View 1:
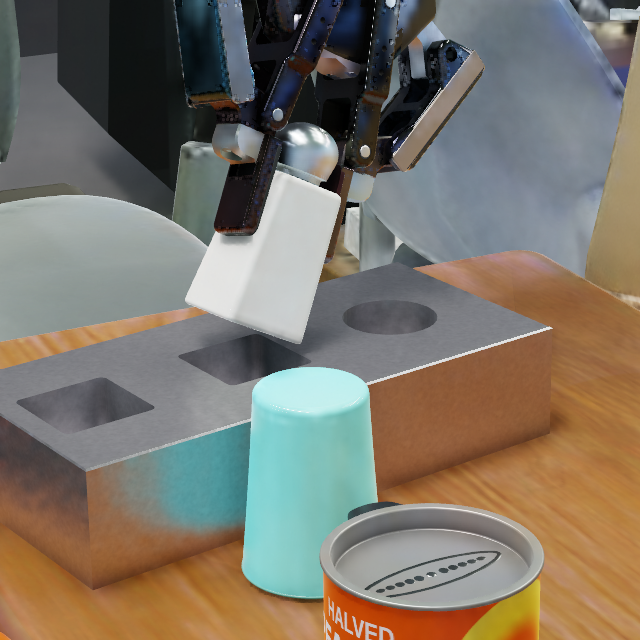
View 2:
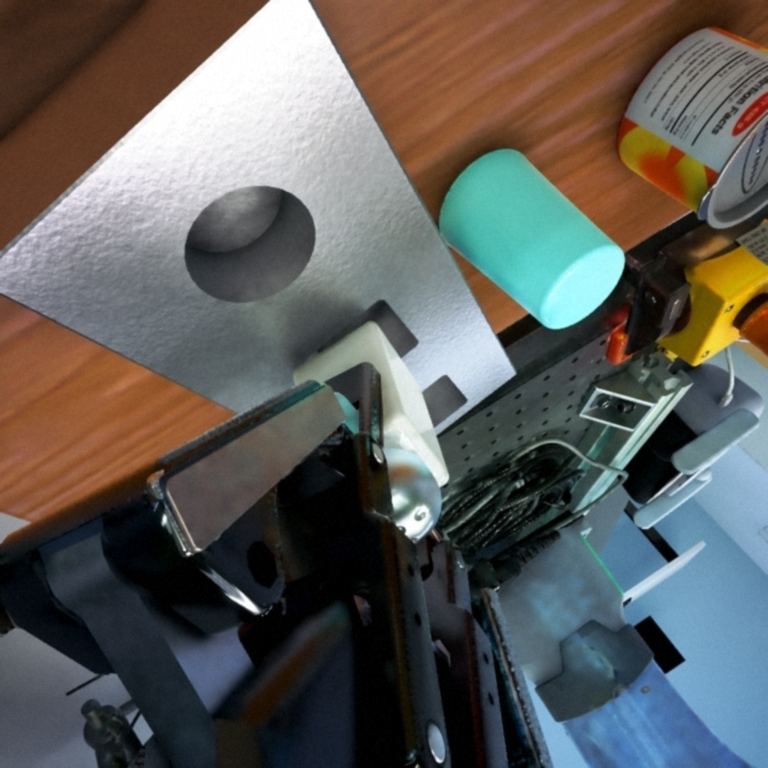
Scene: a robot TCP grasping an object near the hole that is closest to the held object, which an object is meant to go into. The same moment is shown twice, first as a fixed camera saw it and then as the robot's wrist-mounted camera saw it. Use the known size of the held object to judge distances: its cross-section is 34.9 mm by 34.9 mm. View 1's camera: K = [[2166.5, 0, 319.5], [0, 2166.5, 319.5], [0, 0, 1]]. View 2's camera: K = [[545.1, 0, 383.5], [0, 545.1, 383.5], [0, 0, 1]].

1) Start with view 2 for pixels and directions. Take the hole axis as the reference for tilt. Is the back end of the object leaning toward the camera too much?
Yes
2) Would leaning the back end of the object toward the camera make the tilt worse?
Yes
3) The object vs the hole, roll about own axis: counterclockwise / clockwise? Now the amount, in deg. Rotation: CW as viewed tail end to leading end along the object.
4° clockwise
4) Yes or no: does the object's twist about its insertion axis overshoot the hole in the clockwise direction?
Yes
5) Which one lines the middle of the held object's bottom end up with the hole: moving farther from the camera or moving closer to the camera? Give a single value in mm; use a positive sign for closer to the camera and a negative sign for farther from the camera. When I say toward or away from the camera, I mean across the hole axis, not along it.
-2.9
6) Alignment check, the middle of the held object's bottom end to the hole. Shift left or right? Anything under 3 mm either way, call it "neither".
right
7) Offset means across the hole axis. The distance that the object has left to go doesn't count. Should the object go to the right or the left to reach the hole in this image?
The right
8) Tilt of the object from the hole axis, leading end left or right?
right
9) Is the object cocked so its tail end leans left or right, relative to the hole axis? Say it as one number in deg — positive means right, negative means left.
-8
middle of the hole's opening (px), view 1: (244, 358)
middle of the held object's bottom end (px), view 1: (241, 323)
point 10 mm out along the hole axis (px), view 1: (243, 333)
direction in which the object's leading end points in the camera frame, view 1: [-0.34, 0.94, 0.01]
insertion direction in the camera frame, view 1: [0.01, 0.93, 0.36]
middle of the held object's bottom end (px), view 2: (358, 380)
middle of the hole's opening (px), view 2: (364, 352)
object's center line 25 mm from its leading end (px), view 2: (367, 415)
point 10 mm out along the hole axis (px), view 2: (376, 370)
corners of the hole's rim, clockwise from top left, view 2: (301, 363), (382, 297), (420, 343), (349, 399)
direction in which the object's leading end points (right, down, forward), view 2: [-0.17, -0.46, 0.87]
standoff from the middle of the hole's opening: 10.9 mm
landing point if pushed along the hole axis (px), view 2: (345, 360)
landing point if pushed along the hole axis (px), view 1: (242, 350)
